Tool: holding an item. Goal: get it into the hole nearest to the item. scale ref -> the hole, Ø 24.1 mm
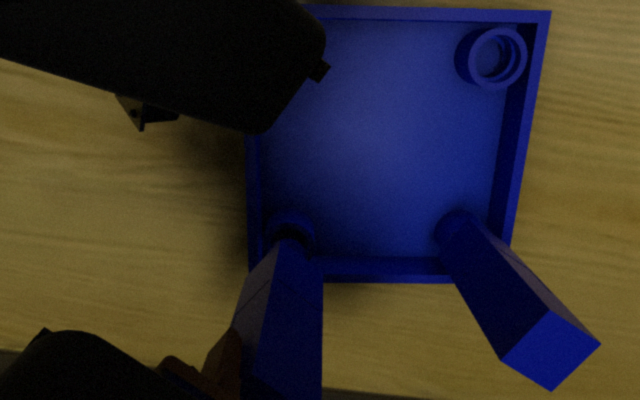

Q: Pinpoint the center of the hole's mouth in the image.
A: (288, 246)

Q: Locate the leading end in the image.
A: (288, 253)

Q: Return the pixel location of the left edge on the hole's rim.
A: (268, 245)

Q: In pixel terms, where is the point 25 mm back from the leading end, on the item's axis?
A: (284, 275)

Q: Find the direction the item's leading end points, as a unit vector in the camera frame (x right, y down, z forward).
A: [0.01, -0.35, 0.94]

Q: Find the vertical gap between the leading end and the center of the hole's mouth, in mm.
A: 10.0

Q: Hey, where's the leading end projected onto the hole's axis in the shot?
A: (287, 254)

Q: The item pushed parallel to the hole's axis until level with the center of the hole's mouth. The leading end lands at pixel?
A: (288, 246)

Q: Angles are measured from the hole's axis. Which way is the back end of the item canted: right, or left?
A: It's canted left.

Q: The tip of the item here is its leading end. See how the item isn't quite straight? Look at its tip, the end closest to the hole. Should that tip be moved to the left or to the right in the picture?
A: Left

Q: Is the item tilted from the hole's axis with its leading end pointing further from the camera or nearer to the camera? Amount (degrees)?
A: 1° nearer
